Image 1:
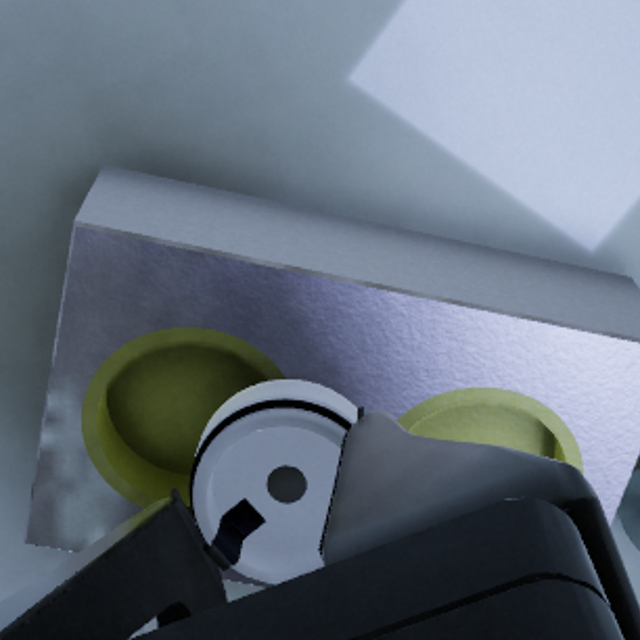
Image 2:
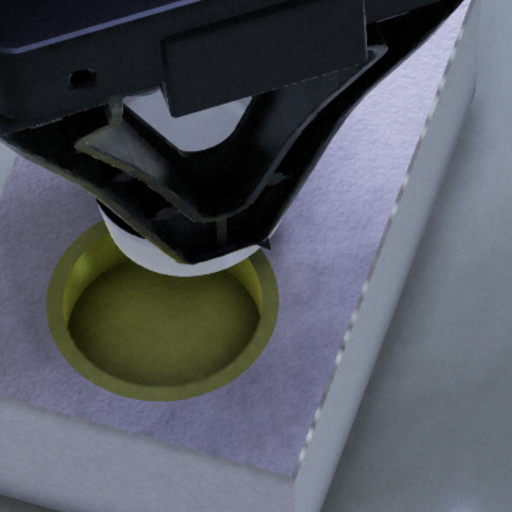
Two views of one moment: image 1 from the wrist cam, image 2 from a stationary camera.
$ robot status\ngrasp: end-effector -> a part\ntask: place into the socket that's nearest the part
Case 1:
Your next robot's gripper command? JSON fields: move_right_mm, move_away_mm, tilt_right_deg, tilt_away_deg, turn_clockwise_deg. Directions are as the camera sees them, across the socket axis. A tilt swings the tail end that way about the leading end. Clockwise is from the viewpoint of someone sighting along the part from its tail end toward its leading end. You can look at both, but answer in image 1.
{"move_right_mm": -14.9, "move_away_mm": -2.3, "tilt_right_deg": 3, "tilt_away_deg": 10, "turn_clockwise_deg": 0}
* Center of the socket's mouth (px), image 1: [191, 427]
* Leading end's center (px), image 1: [289, 466]
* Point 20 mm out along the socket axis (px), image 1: [179, 500]
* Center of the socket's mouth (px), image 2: [162, 301]
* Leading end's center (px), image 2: [197, 195]
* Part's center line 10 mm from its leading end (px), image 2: [182, 158]
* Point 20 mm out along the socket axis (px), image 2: [157, 223]
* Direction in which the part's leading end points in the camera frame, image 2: [0.23, 0.47, 0.85]
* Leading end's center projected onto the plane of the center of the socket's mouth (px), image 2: [198, 217]
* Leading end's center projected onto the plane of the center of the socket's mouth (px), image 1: [289, 447]
